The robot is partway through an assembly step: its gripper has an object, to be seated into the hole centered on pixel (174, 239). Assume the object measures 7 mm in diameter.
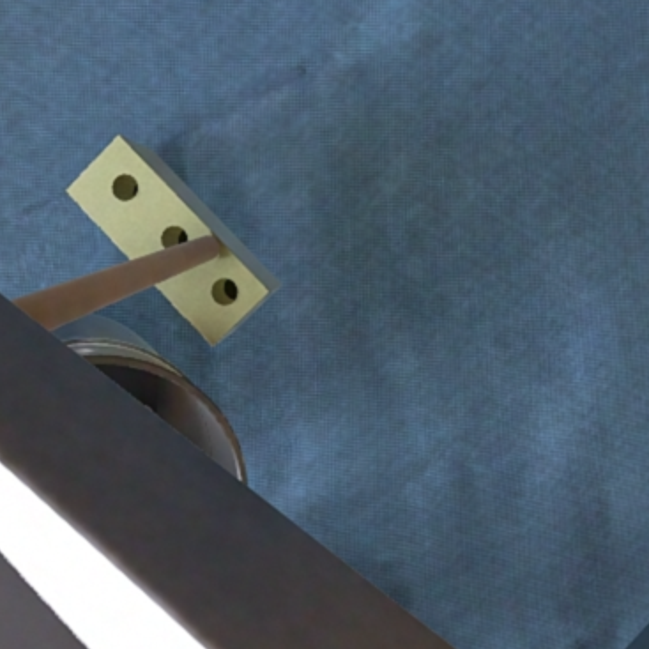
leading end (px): [207, 247]
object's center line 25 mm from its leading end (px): [178, 259]
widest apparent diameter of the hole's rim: 27 px
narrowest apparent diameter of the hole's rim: 26 px
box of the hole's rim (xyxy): [161, 225, 187, 252]
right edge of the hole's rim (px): [187, 239]
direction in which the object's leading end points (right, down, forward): [0.28, -0.16, 0.95]
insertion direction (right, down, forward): [0.18, -0.05, 0.98]
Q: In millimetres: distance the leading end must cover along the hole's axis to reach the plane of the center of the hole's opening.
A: Can't tell exactly when looking along the axis: roughly 0 to 13 mm. A side view would help.
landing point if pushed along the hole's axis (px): [208, 247]
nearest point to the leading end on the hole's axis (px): [173, 239]
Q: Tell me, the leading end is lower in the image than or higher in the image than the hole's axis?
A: lower
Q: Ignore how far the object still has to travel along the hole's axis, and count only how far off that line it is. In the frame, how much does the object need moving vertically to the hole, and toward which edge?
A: 2 mm, toward the top edge
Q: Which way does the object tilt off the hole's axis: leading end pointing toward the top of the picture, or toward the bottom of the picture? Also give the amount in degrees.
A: 6° up
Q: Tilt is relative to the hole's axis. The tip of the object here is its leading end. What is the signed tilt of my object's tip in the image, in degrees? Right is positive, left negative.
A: 6°
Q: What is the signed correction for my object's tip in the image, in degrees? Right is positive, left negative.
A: -6°
